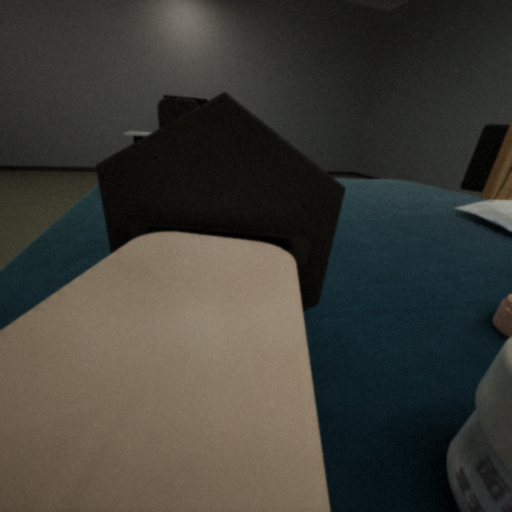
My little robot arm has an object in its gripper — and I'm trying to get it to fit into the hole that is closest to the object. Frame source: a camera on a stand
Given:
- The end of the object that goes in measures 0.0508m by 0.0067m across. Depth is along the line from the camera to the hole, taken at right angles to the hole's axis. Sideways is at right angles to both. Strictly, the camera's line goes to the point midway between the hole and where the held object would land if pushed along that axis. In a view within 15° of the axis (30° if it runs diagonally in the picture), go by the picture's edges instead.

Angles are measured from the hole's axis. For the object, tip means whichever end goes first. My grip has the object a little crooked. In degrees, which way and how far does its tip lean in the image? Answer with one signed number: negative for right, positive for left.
-4°
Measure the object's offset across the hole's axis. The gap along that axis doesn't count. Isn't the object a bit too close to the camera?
Yes
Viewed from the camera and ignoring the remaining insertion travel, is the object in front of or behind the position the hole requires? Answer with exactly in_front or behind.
in_front
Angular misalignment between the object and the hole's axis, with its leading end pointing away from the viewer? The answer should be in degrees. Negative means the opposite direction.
0
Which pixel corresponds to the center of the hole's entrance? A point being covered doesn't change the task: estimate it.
[220, 243]
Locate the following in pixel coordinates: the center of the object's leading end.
[219, 244]
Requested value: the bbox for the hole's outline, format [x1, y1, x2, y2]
[145, 225, 294, 260]
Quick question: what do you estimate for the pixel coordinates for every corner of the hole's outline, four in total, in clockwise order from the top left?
[145, 225], [294, 238], [290, 260], [148, 248]
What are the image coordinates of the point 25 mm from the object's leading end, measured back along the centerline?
[199, 280]
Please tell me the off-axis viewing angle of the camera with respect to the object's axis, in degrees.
25
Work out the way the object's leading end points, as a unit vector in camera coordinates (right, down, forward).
[0.08, -0.41, 0.91]
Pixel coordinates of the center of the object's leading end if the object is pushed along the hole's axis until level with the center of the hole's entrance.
[222, 237]
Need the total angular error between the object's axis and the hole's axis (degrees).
4
